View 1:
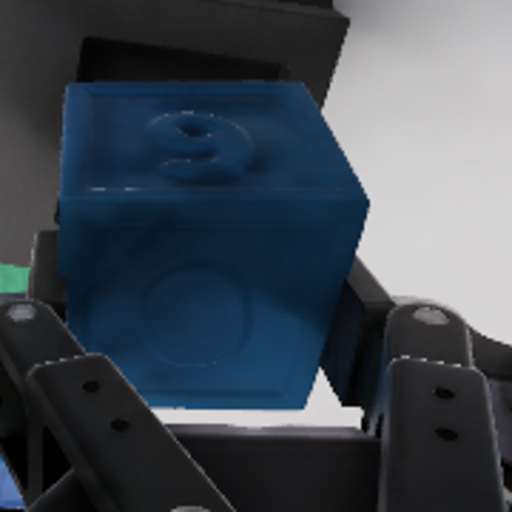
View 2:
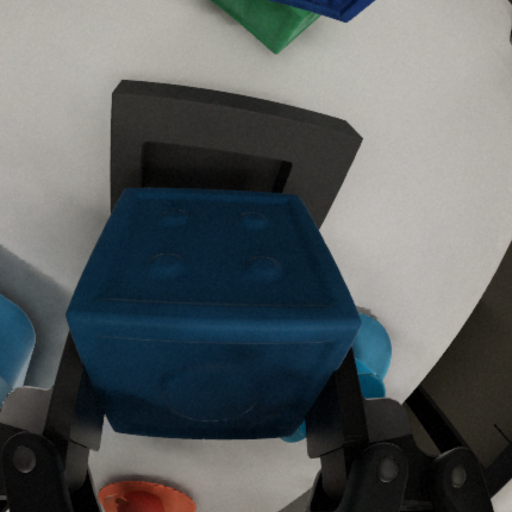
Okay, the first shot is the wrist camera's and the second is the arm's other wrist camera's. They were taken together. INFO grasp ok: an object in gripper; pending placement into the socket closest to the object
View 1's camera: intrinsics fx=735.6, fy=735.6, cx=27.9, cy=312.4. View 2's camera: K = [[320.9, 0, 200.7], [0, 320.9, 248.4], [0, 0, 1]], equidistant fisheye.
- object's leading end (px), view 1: (172, 182)
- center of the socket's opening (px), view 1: (164, 150)
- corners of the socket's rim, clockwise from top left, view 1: (82, 34), (292, 65), (236, 252), (53, 224)
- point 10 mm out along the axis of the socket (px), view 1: (166, 162)
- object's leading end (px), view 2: (208, 259)
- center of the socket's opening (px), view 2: (206, 210)
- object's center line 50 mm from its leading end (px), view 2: (207, 387)
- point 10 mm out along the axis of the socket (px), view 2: (207, 226)
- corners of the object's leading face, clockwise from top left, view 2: (122, 184), (300, 192), (272, 314), (137, 309)
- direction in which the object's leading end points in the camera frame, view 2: [0.02, -0.58, 0.81]
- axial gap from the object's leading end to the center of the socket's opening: 27 mm
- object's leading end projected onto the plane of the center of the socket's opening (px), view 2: (205, 210)
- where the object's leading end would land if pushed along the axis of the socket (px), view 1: (166, 149)

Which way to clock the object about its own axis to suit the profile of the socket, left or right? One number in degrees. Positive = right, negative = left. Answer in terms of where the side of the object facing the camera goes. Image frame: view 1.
8

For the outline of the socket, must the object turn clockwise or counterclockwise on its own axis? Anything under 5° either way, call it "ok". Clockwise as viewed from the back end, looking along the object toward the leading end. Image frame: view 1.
clockwise

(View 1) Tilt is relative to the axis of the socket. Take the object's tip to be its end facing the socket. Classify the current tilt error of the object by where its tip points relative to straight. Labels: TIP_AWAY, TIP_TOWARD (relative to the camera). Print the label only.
TIP_TOWARD

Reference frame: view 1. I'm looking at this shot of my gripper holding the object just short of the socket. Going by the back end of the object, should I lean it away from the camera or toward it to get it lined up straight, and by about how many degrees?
Toward the camera, 10°
